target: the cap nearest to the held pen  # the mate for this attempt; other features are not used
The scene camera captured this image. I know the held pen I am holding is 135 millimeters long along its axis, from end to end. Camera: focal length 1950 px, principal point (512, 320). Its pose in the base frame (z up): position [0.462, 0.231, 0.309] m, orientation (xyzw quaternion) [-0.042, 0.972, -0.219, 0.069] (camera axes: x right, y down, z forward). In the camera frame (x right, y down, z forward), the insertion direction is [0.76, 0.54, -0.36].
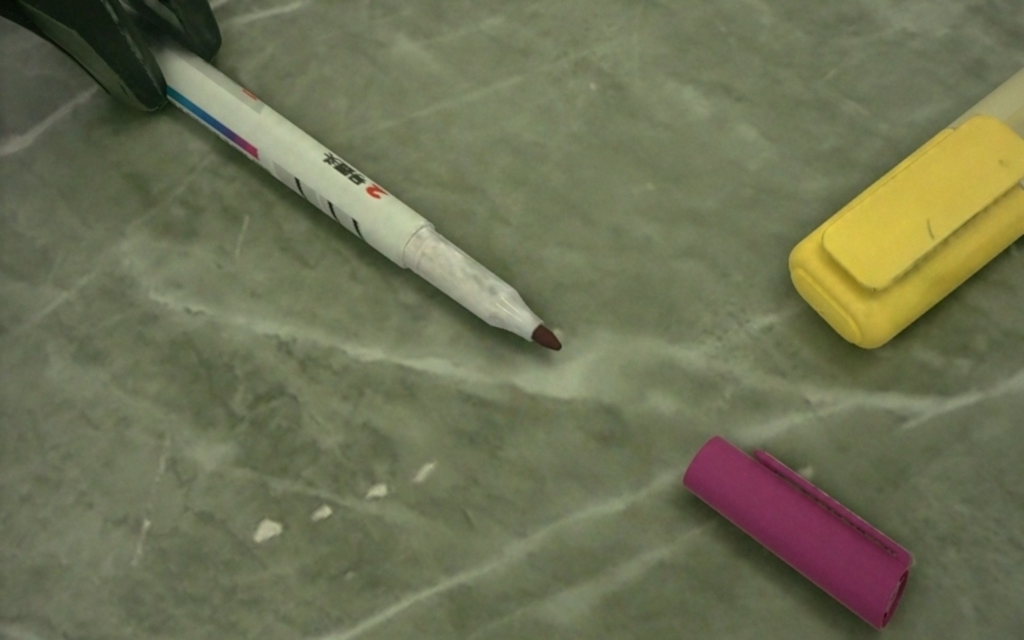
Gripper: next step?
Shift the held pen 2 mm toward the bottom of the picture and 2 mm to the near side. Then slide it straight in.
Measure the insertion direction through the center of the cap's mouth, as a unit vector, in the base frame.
[-0.83, 0.56, 0.00]
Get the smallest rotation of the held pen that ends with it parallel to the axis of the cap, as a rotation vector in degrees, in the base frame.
[0, 0, 0]
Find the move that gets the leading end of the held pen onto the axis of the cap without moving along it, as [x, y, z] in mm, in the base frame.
[1.2, 1.8, 1.3]
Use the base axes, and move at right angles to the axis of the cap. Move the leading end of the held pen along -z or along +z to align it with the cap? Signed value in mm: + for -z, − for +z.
-1
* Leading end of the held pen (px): (560, 348)
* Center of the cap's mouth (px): (701, 460)
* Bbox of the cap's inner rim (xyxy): [684, 438, 717, 482]
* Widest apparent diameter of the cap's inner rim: 53 px
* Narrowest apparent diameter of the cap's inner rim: 13 px
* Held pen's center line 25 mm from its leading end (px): (457, 274)
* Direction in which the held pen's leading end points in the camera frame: [0.76, 0.54, -0.37]
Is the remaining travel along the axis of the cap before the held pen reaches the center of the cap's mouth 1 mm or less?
No
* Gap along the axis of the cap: 34 mm
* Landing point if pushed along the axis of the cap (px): (708, 454)
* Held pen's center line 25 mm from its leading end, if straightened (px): (457, 275)
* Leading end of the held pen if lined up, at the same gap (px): (552, 354)
